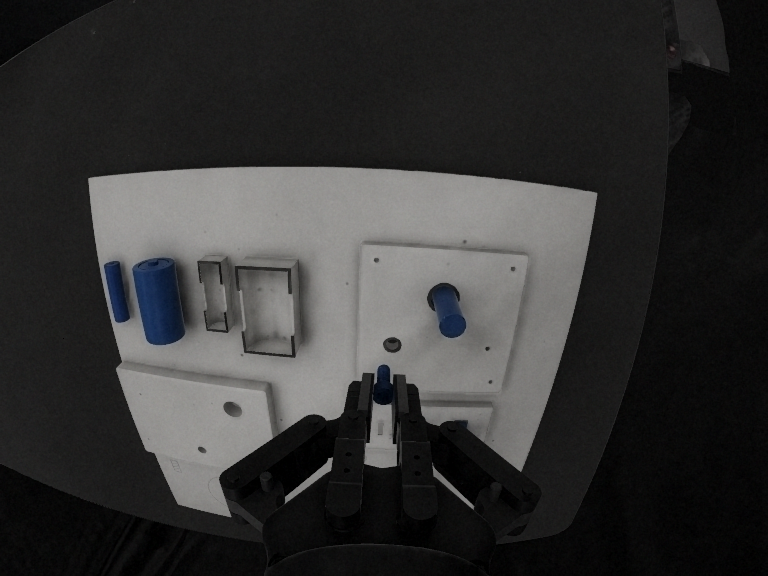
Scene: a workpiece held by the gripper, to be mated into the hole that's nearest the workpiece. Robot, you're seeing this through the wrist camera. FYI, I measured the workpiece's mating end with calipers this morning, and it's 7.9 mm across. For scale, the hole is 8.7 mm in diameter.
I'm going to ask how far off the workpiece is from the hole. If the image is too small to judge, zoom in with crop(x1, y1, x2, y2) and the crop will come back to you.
crop(330, 310, 430, 410)
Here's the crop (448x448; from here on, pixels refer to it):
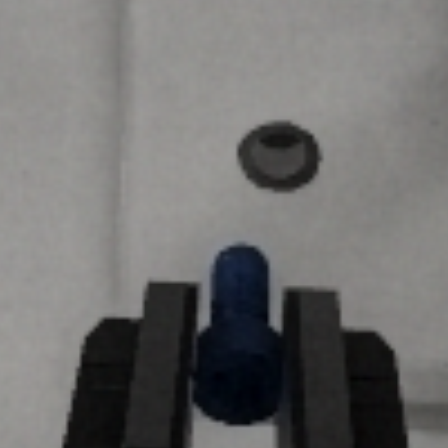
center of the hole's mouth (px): (279, 157)
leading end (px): (241, 267)
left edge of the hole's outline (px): (251, 156)
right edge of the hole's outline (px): (307, 158)
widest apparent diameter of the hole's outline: 56 px
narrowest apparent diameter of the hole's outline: 48 px
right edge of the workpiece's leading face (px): (270, 268)
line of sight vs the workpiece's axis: 34°
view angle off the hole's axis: 30°
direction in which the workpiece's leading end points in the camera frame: [0.01, -0.37, 0.93]
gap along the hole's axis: 34 mm
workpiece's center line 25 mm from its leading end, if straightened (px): (235, 376)
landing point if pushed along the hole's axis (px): (247, 147)
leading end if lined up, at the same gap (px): (277, 278)
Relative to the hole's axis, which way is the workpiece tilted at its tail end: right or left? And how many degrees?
right, 1°
